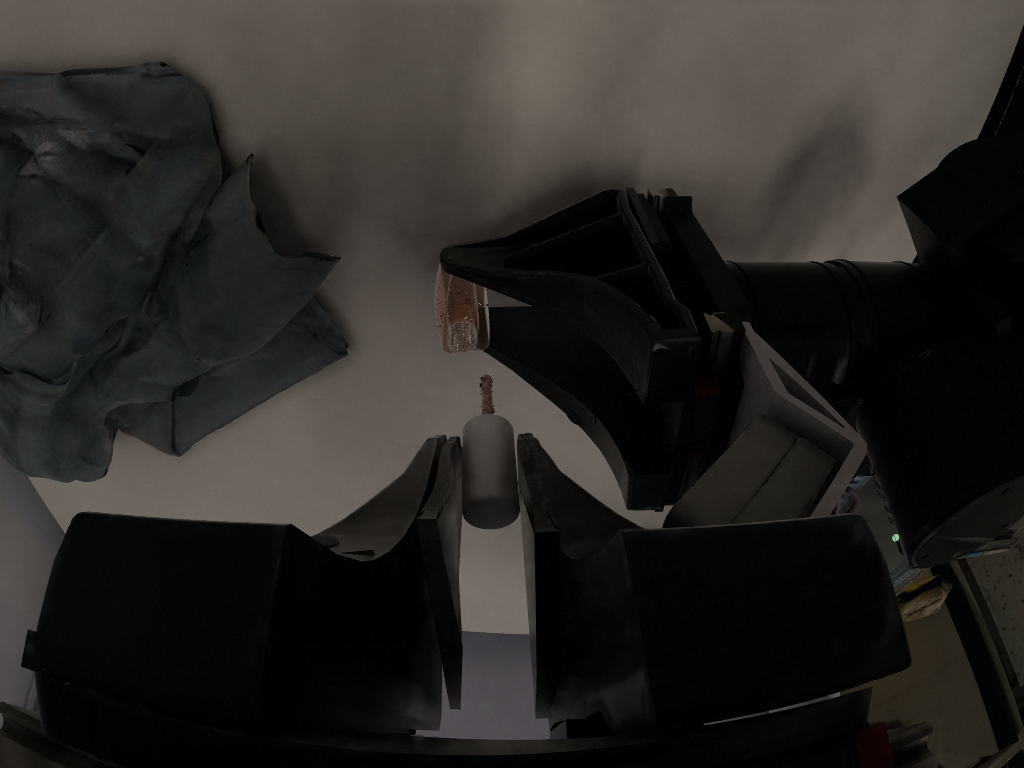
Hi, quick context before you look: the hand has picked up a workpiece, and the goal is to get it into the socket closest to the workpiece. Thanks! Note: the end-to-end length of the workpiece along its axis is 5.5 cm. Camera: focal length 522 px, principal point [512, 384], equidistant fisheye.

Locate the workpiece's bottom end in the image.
[485, 378]
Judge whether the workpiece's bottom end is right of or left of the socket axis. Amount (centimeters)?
0.86 cm right
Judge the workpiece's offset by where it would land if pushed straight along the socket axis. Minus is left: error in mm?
8.6 mm
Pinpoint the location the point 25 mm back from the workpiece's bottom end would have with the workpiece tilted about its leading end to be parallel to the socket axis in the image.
[486, 434]
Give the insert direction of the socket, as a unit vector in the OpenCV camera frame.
[-0.04, -0.67, 0.75]
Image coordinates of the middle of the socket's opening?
[462, 344]
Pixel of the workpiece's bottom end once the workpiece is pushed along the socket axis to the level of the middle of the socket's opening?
[485, 327]
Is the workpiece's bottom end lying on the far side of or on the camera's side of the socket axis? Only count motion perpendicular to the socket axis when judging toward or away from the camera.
camera's side
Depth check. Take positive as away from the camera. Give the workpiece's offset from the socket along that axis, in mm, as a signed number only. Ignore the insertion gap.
-8.2
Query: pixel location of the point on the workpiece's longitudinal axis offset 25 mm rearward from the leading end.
[487, 433]
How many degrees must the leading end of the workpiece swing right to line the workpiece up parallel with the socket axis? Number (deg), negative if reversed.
1
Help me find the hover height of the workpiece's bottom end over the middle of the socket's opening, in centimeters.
2.82
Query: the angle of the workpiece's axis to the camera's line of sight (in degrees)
40
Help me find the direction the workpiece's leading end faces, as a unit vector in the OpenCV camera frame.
[-0.06, -0.64, 0.76]
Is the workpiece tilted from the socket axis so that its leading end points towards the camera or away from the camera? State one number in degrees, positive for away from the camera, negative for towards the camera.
2
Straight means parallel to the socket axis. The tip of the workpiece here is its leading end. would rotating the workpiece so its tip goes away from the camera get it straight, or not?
no
